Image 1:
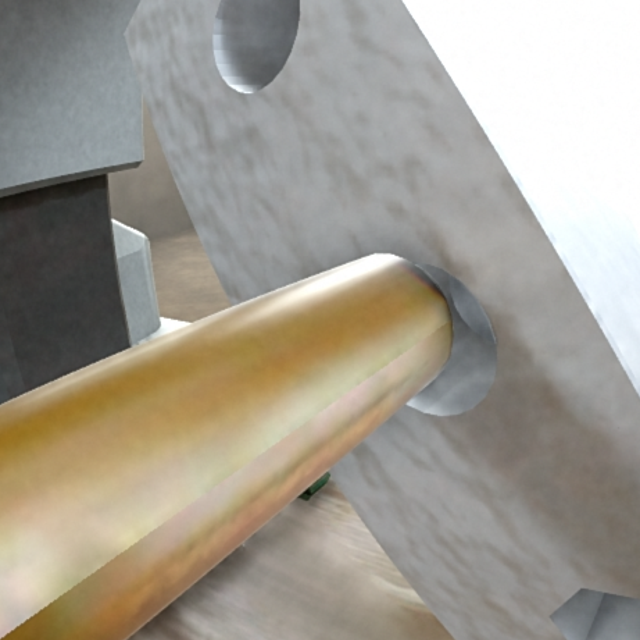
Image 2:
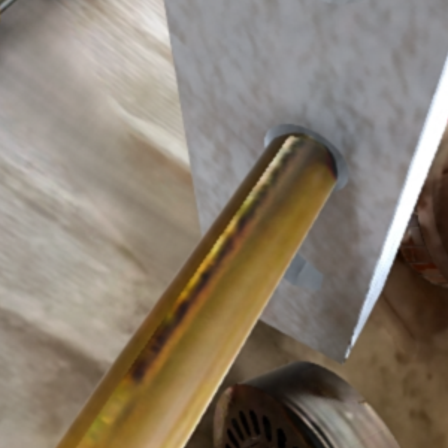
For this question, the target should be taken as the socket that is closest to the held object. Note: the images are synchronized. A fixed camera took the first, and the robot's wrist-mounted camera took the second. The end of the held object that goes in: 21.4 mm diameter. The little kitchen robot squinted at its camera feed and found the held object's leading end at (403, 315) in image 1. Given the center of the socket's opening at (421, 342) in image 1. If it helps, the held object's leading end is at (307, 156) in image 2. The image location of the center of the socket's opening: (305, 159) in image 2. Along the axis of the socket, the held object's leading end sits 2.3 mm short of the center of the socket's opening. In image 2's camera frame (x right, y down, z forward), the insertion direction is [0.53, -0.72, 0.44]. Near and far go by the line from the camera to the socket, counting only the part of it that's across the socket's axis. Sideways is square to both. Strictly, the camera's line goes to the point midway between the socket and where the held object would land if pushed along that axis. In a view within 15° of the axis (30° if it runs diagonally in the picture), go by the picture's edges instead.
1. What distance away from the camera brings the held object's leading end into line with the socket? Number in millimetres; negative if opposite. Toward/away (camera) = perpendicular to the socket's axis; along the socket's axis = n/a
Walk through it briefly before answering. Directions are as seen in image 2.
Image 2: leading end at (307, 156), socket at (305, 159)
Image 1: leading end at (403, 315), socket at (421, 342)
Let g be the gap along the axis, d the offset away from image 2's camera, and s the offset to the right in image 2
s ≈ 0.0 mm
In image 2 it looks -1.1 mm out along the axis: 0.82 g + 0.57 d = -1.1
In image 1 it looks -4.9 mm across the axis (down is positive): 0.94 d + 0.34 s = -4.9
Solving: g = 2.3 mm, d = -5.2 mm
Final answer: 5.2
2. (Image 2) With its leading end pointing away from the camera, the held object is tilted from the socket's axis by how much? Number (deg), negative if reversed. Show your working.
If it were straight, the held object would be seen about 55° from end-on
It's seen about 55° from end-on
Its tail end leans 55 - 55 = 0°
Final answer: 0
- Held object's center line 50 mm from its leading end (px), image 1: (104, 489)
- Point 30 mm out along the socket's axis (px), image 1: (284, 432)
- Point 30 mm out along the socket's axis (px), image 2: (251, 240)
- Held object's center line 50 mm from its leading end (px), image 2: (207, 304)
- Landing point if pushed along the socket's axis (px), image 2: (311, 150)
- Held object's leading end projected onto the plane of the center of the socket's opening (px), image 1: (411, 311)
